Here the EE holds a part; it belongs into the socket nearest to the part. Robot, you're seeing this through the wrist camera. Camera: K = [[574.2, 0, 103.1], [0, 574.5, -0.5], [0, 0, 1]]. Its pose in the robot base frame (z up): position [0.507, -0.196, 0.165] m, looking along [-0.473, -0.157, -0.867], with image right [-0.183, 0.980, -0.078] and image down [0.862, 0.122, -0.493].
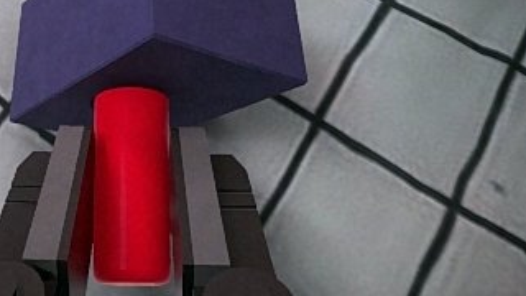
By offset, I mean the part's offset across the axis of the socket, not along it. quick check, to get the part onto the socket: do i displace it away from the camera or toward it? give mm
away from the camera, 7.1 mm

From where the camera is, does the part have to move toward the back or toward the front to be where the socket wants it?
back

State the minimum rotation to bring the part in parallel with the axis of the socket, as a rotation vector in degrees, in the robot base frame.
[0, 0, 0]

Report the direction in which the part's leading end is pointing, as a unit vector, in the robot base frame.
[-0.99, -0.16, 0.00]

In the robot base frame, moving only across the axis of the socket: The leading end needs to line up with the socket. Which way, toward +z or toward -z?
-z

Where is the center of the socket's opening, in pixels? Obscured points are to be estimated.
(130, 105)

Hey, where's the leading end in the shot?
(131, 99)

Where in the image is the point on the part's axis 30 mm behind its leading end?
(131, 246)

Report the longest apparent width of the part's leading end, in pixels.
73 px

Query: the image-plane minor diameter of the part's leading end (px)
25 px

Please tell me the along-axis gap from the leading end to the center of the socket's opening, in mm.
1.3 mm

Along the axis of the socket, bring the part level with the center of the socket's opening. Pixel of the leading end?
(131, 94)
